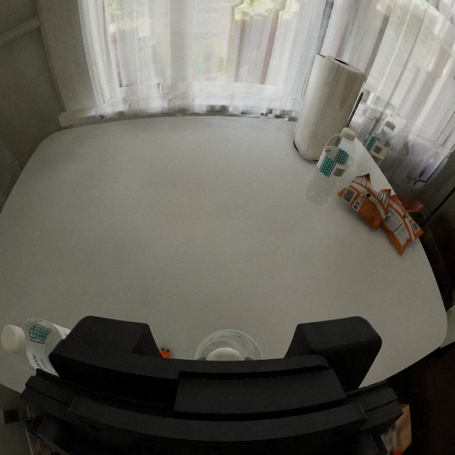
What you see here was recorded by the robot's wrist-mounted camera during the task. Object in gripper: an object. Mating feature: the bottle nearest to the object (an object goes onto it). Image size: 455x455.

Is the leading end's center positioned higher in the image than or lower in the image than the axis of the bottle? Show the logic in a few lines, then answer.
Leading end at (225, 366), bottle at (234, 362)
Gap along the axis ≈ 4.5 mm
Pushed straight on, it lands at (224, 366)
Its miss has a component of 3.7 px toward the bottom of the picture
Scale that way ≈ 1.29 px/mm
Offset = 3.7 / 1.29 = 2.9 mm
Answer: lower
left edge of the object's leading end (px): (205, 365)
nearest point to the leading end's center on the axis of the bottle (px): (235, 362)
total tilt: 7°
